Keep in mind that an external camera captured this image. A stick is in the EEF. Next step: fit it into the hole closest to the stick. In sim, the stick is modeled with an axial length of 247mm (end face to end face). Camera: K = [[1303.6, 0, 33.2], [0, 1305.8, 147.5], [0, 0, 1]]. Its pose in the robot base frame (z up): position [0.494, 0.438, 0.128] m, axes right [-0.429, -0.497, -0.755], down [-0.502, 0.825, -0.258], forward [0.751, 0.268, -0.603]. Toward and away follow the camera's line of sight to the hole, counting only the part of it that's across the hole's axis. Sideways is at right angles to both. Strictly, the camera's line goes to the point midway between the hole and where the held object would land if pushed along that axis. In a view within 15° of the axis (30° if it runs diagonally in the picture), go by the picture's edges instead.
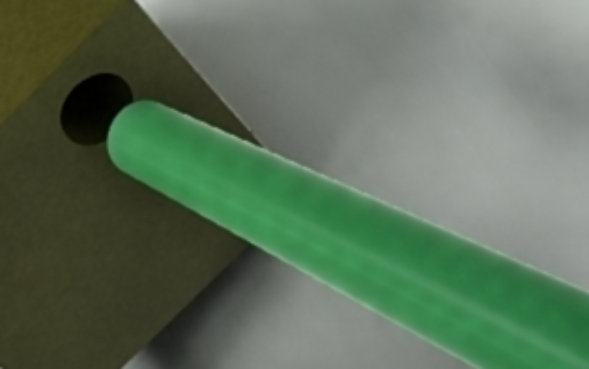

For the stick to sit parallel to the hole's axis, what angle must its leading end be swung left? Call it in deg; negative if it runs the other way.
-10
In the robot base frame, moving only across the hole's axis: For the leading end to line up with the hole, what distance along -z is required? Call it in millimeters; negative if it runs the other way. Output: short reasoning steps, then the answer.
Move right ≈ -1.3 mm, along [0.00, -0.95, -0.32]
Move farther from the camera ≈ 1.2 mm, along [0.00, 0.32, -0.95]
z: -1.3 × -0.32 + 1.2 × -0.95 = -0.7 mm
Final answer: 0.7
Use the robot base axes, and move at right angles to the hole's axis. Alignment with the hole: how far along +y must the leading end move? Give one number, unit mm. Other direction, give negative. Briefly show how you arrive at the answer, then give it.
Move right ≈ -1.3 mm, along [0.00, -0.95, -0.32]
Move farther from the camera ≈ 1.2 mm, along [0.00, 0.32, -0.95]
y: -1.3 × -0.95 + 1.2 × 0.32 = 1.6 mm
Final answer: 1.6
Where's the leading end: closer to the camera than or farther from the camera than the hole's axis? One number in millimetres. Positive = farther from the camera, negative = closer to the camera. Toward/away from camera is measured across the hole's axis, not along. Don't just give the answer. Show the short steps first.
Leading end at (141, 137), hole at (97, 109)
Gap along the axis ≈ 9.2 mm
Pushed straight in, it lands at (100, 95)
Its miss has a component of 7.9 px closer to the camera
Scale that way ≈ 6.79 px/mm
Offset = 7.9 / 6.79 = 1.2 mm
Final answer: -1.2
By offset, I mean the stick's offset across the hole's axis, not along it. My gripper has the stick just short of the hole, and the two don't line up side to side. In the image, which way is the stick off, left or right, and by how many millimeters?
Right, 1.3 mm
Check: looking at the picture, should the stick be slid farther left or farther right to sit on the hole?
Farther left
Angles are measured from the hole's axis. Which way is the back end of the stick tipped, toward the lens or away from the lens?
Toward the lens
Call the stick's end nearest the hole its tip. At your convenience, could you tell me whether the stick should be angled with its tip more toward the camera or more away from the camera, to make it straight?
Toward
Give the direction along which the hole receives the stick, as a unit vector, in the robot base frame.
[1.00, 0.00, 0.00]
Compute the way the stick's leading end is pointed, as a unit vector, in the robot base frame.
[0.96, 0.23, -0.15]
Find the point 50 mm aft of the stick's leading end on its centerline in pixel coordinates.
(485, 311)
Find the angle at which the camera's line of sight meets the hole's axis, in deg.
42°
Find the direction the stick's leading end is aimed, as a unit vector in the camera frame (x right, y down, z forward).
[-0.41, -0.25, 0.87]
